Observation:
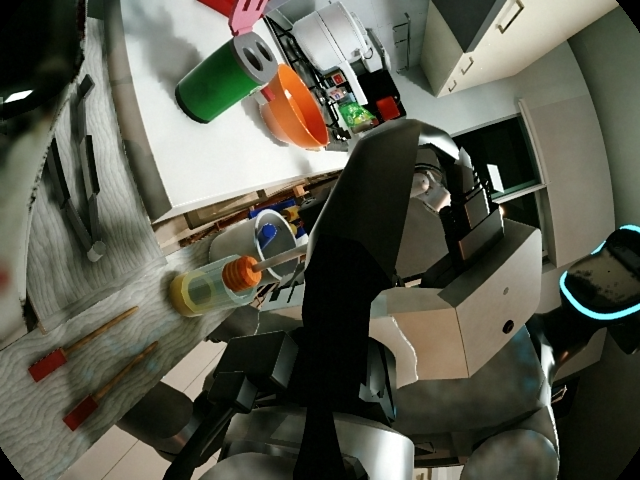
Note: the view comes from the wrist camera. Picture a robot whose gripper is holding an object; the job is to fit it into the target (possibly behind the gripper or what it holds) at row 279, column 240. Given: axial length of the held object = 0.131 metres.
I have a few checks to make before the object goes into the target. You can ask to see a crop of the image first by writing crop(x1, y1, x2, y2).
crop(170, 190, 350, 370)
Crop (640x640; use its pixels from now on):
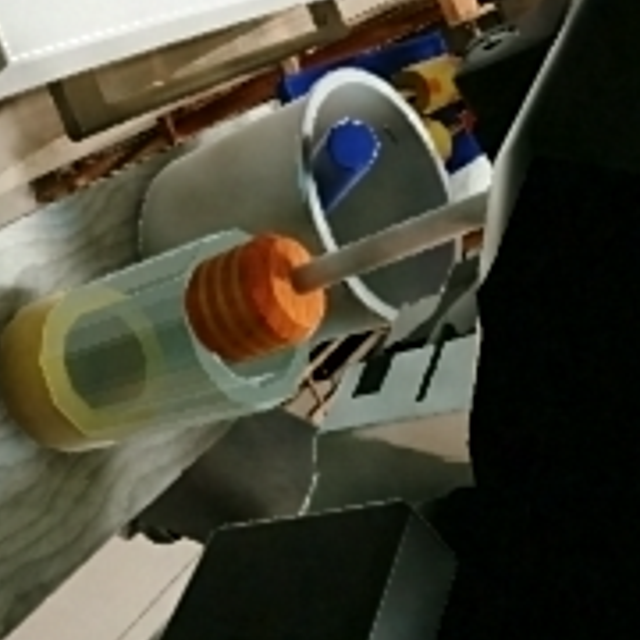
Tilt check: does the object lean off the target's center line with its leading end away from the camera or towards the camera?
towards
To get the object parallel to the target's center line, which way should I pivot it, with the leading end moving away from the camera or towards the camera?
away
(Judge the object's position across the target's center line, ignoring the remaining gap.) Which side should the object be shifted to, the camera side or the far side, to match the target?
The far side, 14 mm.
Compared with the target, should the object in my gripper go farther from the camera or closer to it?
It should go farther from the camera.
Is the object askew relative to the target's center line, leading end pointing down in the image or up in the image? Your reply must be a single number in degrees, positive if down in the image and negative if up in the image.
3
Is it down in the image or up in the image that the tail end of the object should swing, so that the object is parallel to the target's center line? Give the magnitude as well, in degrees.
down, 3 deg
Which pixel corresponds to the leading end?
(214, 314)
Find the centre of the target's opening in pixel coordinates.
(251, 318)
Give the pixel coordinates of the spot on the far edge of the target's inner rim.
(291, 305)
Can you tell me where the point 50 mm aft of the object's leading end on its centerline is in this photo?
(385, 247)
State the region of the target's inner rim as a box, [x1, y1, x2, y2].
[202, 252, 295, 385]
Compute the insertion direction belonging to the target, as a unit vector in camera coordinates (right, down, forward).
[-0.87, 0.30, 0.39]
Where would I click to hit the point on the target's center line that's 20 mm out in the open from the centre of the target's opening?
(309, 300)
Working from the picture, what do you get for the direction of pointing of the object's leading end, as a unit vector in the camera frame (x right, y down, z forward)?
[-0.89, 0.36, 0.28]
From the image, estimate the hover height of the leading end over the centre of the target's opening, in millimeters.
2 mm
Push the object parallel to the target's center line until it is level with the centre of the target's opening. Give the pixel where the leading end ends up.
(209, 316)
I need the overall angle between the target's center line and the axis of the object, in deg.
7 deg
